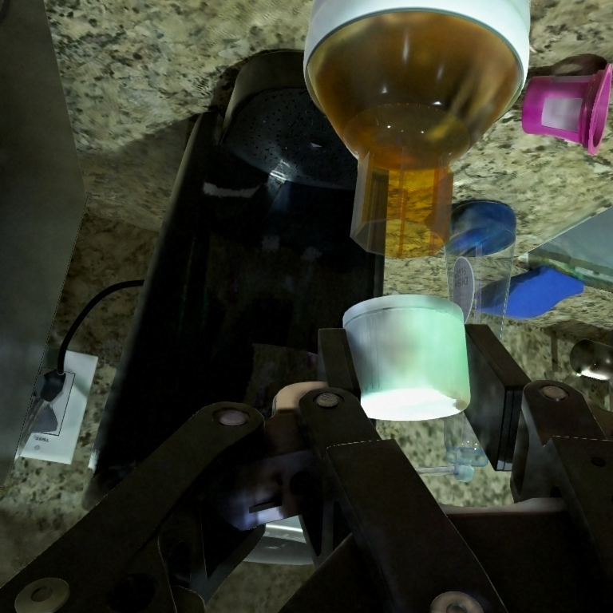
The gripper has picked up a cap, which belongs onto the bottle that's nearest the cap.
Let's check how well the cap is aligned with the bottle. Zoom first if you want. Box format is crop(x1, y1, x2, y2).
crop(250, 140, 580, 470)
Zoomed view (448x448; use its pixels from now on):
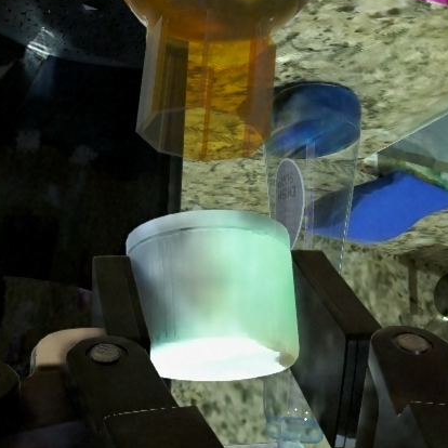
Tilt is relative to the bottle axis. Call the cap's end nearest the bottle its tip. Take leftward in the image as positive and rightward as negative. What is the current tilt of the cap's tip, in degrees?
7°
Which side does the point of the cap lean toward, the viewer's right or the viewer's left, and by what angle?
The viewer's left, 7°
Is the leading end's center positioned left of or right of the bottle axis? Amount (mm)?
right, 3 mm
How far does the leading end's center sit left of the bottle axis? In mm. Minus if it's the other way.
-3
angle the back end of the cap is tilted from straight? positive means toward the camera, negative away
+4°
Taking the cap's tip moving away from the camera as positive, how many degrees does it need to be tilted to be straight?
-4°
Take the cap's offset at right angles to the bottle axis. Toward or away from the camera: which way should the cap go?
Toward the camera
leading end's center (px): (206, 240)
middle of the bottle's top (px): (201, 135)
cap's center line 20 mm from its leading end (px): (210, 339)
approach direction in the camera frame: [0.13, -0.94, 0.31]
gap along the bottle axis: 21 mm
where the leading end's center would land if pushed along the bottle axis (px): (215, 142)
